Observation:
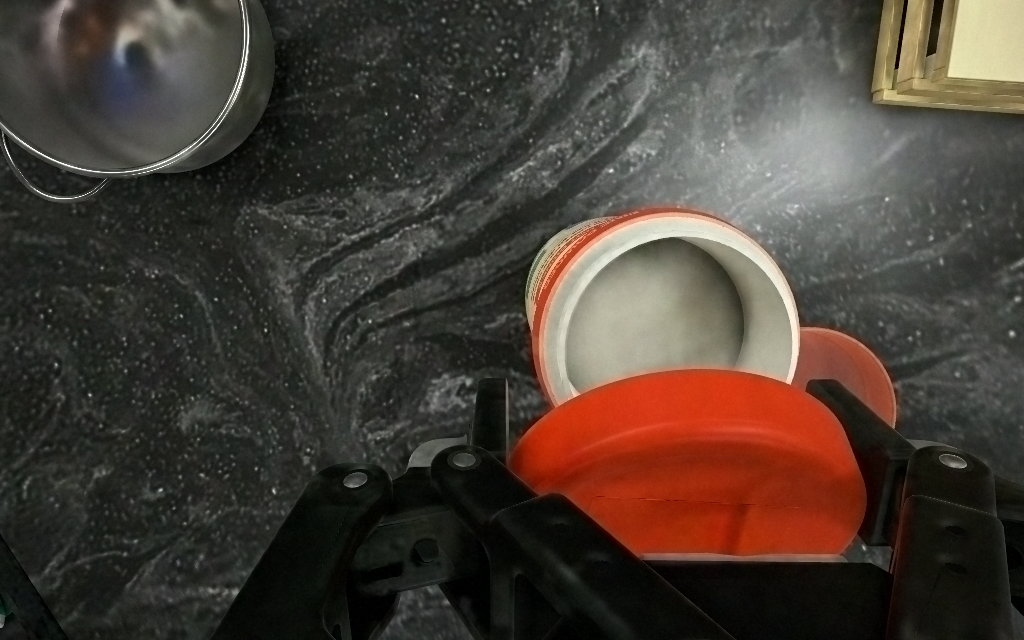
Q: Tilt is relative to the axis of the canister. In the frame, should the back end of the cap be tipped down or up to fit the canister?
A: up
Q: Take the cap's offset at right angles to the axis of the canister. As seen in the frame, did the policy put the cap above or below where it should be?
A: Below
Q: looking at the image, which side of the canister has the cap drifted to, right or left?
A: left
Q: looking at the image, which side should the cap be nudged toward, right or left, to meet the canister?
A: right
